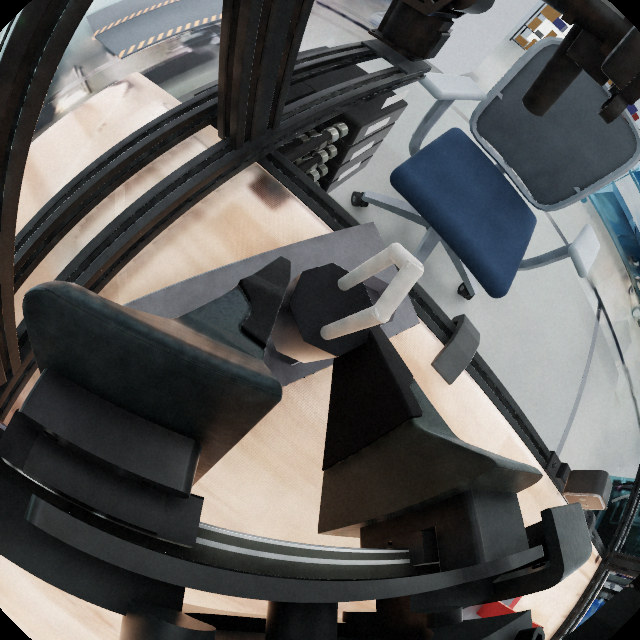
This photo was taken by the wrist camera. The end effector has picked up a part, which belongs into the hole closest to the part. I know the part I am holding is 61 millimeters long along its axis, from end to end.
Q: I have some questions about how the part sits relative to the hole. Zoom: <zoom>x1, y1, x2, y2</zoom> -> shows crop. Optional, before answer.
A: <zoom>160, 210, 450, 500</zoom>
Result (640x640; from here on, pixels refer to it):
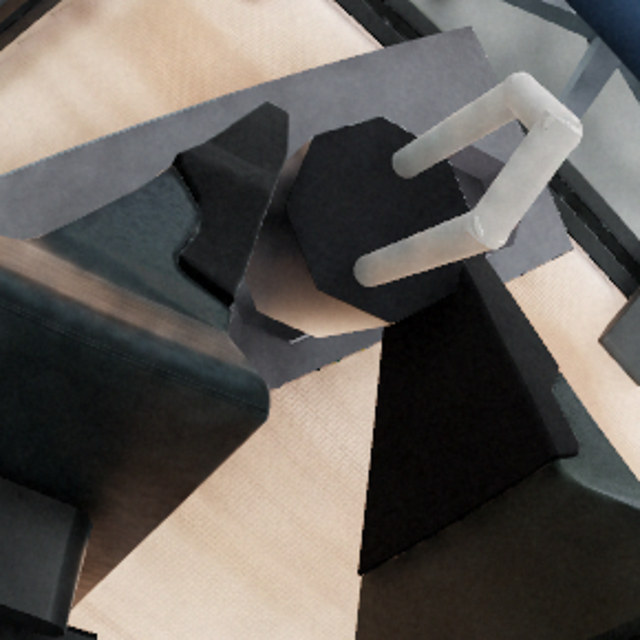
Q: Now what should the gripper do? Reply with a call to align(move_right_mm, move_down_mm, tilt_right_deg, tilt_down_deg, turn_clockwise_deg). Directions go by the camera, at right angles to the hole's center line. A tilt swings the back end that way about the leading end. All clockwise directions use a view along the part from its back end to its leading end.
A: align(1.9, -0.7, -9, 2, 0)
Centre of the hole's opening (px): (290, 275)
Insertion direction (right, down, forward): [-0.27, 0.18, 0.95]
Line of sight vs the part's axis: 24.0°
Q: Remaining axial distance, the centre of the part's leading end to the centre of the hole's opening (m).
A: Hard to tell when looking along the axis: roughly 0.0250 to 0.0400 m. A side view would settle it.
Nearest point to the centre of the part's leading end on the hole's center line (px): (325, 248)
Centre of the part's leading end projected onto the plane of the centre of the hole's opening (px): (281, 278)
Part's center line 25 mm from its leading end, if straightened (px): (355, 219)
